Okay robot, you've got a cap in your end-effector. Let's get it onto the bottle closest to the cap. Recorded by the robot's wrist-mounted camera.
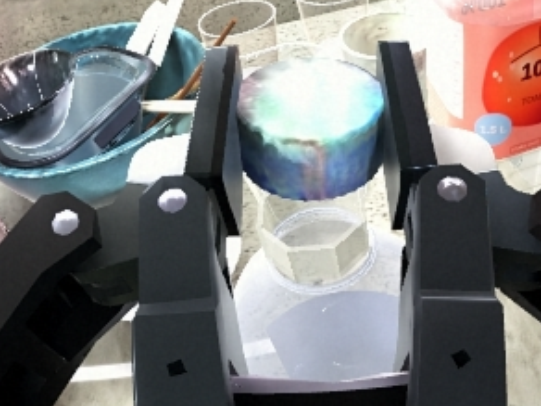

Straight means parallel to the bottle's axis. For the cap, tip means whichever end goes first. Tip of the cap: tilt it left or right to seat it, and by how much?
Right by 7°
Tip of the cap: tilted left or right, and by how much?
Left by 7°
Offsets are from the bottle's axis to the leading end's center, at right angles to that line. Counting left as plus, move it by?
3 mm
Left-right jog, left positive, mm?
3 mm
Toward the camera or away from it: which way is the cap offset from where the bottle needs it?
Away
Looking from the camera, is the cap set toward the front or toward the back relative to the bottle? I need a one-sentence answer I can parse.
It is set toward the back.
